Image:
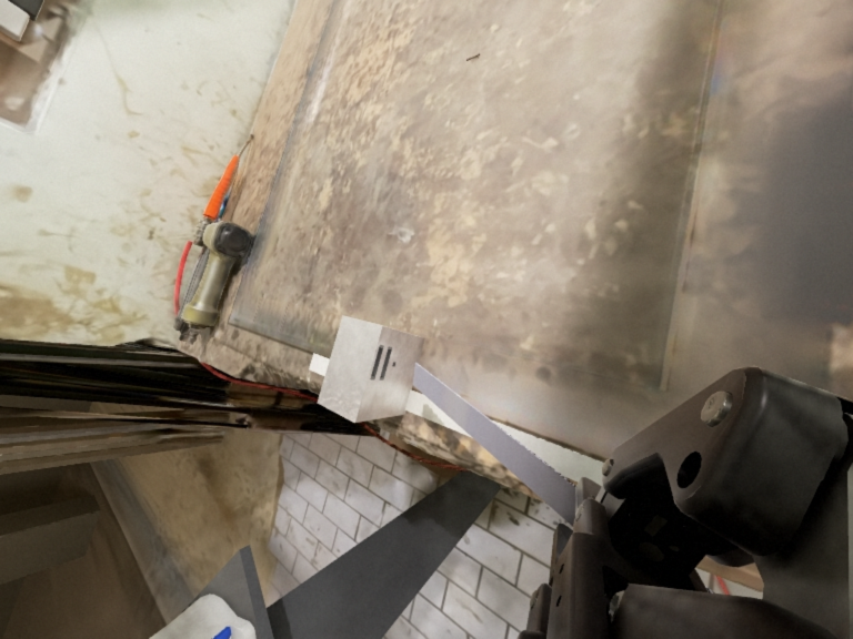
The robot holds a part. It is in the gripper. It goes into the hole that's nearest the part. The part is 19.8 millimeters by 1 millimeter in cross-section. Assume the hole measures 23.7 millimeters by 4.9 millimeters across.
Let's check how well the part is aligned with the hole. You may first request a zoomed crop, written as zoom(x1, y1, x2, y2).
zoom(350, 300, 510, 460)
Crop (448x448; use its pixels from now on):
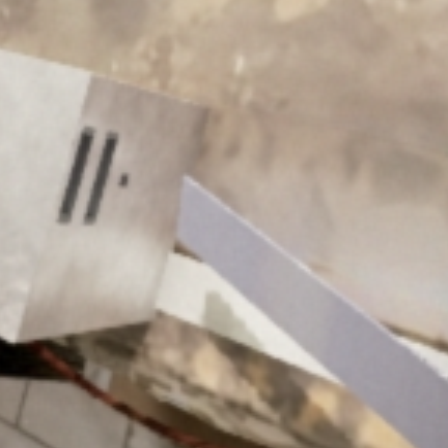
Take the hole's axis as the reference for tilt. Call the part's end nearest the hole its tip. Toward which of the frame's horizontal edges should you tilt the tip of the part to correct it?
Toward the bottom edge
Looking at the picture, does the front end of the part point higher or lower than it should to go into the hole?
higher
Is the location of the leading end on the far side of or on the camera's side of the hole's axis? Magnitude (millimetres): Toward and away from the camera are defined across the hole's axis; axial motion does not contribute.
0 mm
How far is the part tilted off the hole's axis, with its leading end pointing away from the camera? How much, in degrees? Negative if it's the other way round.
13
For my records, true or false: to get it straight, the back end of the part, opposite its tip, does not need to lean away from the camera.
False
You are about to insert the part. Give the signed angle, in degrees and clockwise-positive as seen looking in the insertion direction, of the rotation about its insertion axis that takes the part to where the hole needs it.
+24°
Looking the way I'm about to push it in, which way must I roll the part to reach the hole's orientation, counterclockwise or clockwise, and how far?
Clockwise, 24°.
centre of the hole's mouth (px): (101, 178)
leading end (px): (181, 206)
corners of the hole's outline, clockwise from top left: (107, 138), (116, 139), (95, 217), (85, 217)
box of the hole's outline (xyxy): [85, 138, 116, 217]
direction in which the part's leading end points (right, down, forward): [-0.61, -0.34, 0.72]
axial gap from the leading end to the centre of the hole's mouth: 29 mm
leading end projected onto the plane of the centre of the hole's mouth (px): (100, 179)
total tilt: 20°
